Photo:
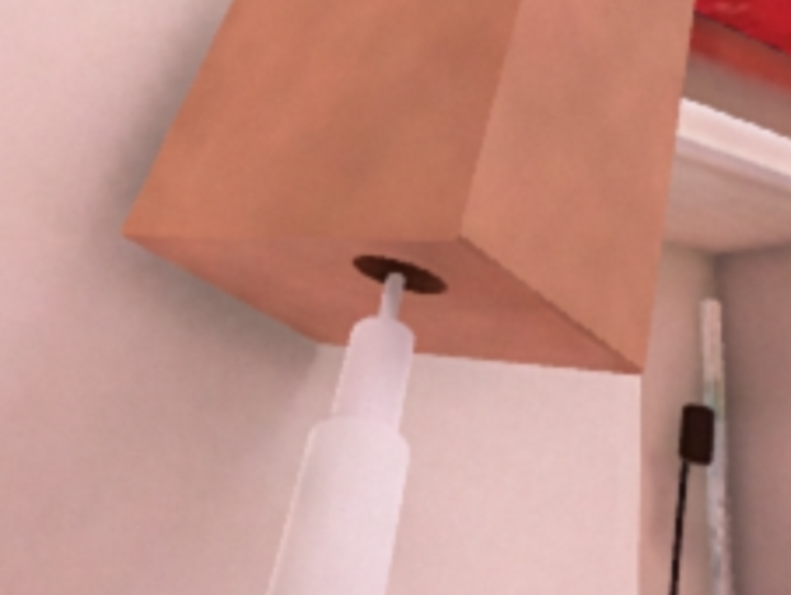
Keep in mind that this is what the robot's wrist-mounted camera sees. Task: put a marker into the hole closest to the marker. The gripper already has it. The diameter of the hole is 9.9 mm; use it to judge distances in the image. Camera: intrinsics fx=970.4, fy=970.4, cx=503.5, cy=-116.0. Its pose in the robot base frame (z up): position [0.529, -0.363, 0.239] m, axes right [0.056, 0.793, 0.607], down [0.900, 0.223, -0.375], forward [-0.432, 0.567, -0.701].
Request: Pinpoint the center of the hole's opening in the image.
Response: (400, 275)
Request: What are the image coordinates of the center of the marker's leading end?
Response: (397, 274)
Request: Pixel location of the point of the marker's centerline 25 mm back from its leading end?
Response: (330, 575)
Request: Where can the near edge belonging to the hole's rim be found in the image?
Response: (404, 261)
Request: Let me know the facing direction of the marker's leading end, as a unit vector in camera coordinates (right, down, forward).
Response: [0.10, -0.53, 0.84]
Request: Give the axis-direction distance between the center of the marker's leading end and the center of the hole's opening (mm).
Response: 1.3 mm
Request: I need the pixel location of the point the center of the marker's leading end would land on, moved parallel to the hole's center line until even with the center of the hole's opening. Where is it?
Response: (401, 260)
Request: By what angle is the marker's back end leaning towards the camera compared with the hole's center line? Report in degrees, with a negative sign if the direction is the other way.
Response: 20
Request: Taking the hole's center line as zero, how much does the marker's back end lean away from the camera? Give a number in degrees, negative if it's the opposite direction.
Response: -20
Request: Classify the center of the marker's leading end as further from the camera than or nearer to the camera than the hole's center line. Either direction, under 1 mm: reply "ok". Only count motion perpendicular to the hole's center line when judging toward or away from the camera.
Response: nearer
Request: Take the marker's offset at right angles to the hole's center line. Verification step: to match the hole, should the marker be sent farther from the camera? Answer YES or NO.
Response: YES
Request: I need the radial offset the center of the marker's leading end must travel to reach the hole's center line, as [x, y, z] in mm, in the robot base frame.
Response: [0.9, 2.5, -4.1]
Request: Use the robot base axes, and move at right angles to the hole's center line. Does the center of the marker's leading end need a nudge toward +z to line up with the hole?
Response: no
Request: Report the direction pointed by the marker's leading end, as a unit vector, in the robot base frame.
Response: [-0.83, 0.44, -0.34]
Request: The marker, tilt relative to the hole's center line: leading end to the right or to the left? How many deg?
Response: left, 4°
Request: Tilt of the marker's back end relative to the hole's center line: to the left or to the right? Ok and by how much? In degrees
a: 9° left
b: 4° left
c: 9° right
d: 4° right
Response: d
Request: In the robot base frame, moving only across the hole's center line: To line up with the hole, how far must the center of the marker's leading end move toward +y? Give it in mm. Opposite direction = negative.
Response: 2.5
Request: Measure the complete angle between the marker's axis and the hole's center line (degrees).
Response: 21°
